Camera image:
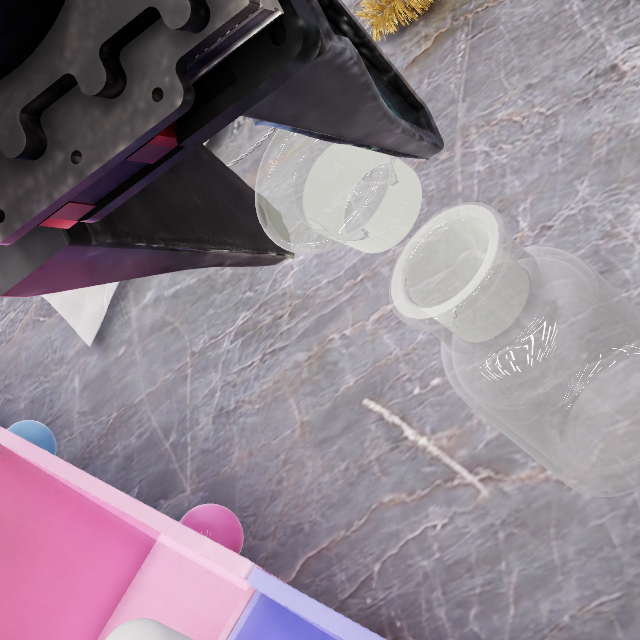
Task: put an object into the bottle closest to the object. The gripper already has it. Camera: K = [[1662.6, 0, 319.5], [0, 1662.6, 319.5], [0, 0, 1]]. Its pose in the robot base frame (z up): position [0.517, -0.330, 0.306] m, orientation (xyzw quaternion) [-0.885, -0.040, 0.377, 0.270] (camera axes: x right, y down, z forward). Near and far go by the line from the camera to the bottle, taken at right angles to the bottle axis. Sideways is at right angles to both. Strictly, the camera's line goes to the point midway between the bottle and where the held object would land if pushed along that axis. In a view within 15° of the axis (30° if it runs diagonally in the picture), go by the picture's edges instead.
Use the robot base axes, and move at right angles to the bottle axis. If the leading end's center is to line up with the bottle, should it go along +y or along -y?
-y

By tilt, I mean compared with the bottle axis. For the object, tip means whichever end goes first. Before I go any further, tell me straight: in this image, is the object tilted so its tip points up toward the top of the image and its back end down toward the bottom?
Yes

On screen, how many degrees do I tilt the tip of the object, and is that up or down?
7°, down

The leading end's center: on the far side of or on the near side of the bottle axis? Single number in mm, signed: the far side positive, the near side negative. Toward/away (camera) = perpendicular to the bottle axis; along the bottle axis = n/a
3

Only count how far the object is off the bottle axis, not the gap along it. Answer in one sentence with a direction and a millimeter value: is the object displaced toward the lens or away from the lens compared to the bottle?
It is displaced 3 mm away from the lens.

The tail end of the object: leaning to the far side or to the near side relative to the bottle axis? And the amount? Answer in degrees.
near side, 13°

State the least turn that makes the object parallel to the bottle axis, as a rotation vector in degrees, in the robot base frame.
[-14, -5, 0]

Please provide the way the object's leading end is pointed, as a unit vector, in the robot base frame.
[-0.09, 0.24, -0.97]

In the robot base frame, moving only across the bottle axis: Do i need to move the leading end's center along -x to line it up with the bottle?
no
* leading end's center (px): (382, 207)
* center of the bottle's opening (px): (444, 260)
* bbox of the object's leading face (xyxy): [343, 161, 422, 253]
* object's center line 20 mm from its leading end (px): (328, 175)
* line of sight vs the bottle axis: 53°
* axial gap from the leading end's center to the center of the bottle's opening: 21 mm
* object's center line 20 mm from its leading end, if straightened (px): (326, 158)
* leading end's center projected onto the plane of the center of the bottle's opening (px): (437, 255)
